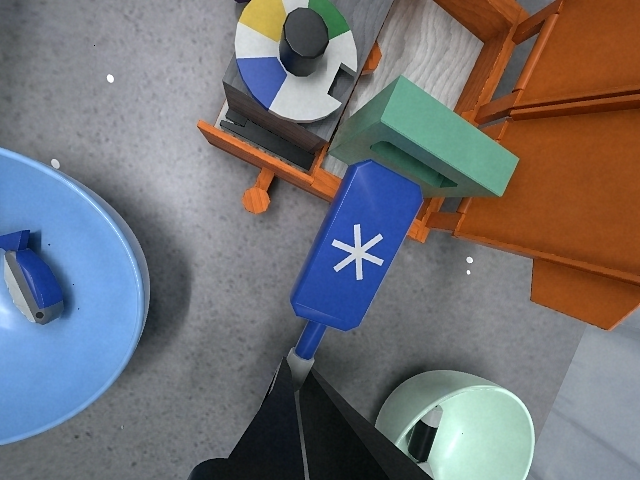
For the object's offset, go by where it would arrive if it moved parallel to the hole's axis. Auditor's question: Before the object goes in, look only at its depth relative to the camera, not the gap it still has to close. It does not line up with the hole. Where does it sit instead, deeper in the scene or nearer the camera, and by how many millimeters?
Nearer the camera, 2 mm

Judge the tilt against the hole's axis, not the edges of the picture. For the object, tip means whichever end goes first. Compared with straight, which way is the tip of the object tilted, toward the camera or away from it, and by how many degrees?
Toward the camera, 6.3°

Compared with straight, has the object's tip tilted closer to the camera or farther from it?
Closer to the camera.

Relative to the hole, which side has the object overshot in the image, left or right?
Left

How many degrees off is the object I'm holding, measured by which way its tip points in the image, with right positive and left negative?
1.6°
